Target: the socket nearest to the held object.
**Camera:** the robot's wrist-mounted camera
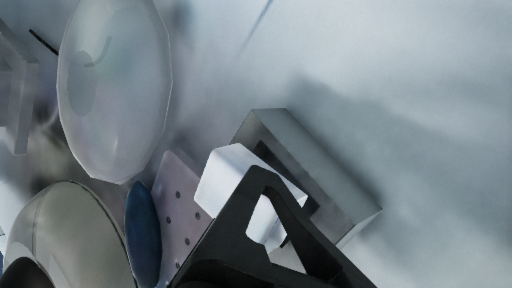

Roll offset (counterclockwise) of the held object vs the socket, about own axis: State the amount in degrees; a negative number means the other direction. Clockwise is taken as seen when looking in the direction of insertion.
+10
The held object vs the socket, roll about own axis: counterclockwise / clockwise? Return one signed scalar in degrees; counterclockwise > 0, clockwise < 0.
+10
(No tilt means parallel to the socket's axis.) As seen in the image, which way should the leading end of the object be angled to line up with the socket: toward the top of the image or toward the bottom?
bottom
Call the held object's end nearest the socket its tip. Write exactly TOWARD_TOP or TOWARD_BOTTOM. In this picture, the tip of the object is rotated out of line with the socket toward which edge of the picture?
TOWARD_TOP
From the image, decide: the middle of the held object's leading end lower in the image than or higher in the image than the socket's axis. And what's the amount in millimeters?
2.2 mm higher
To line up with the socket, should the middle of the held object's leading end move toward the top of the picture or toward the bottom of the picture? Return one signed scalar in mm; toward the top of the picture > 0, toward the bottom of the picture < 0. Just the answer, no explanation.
-2.2
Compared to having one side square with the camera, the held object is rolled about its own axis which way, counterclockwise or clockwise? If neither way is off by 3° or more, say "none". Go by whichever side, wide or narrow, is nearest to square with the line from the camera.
Counterclockwise
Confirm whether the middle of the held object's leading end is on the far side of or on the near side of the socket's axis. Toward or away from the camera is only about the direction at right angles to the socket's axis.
Far side
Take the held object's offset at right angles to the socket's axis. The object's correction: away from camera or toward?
Toward the camera.
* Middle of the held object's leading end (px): (261, 192)
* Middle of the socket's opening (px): (271, 193)
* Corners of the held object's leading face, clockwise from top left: (240, 141), (309, 194), (281, 243), (220, 189)
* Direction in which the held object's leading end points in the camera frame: [0.60, -0.17, 0.78]
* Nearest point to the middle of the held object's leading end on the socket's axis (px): (266, 195)
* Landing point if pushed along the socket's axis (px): (266, 190)
